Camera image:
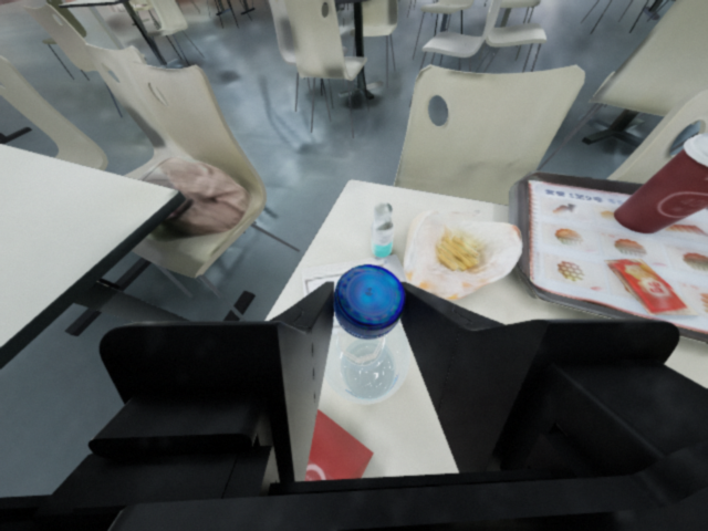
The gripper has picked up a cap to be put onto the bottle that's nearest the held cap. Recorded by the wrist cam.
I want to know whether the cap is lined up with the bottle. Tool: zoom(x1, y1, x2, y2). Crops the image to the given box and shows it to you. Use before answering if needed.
zoom(310, 250, 430, 370)
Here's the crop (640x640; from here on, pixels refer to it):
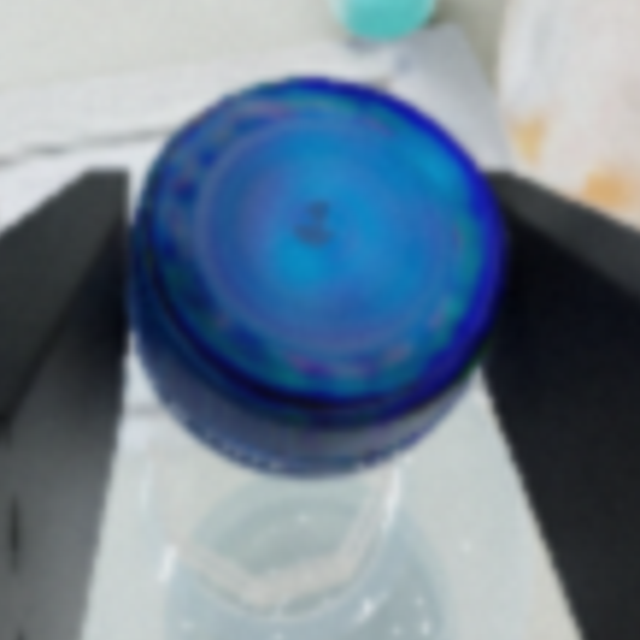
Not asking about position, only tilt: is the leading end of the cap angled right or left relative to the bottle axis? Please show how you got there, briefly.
Leading end at (302, 304)
10 mm back along its center line: (315, 258)
If it were straight, that would be at (298, 262)
The difference has a component of 18.0 px right
At about 11.61 px/mm, that's 18.0 / 11.61 = 1.6 mm
Its upper end leans asin(1.6 / 10) = 9° that way, so its leading end points left
Answer: Left
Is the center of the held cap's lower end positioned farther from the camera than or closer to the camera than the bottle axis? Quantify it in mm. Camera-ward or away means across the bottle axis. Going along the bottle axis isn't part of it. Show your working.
Leading end at (302, 304), bottle at (269, 456)
Gap along the axis ≈ 25.5 mm
Pushed straight on, it lands at (310, 385)
Its miss has a component of 63.3 px farther from the camera
Scale that way ≈ 9.15 px/mm
Offset = 63.3 / 9.15 = 6.9 mm
Answer: 6.9 mm farther
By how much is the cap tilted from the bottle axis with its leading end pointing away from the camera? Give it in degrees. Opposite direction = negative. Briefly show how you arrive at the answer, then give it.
Leading end at (302, 304)
10 mm back along its center line: (315, 258)
If it were straight, that would be at (298, 262)
The difference has a component of 2.1 px farther from the camera
At about 10.97 px/mm, that's 2.1 / 10.97 = 0.2 mm
Its upper end leans asin(0.2 / 10) = 1° that way, so its leading end points closer to the camera
Answer: -1
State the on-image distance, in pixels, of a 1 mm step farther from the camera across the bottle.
9.4
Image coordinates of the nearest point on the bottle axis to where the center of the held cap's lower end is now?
(252, 387)
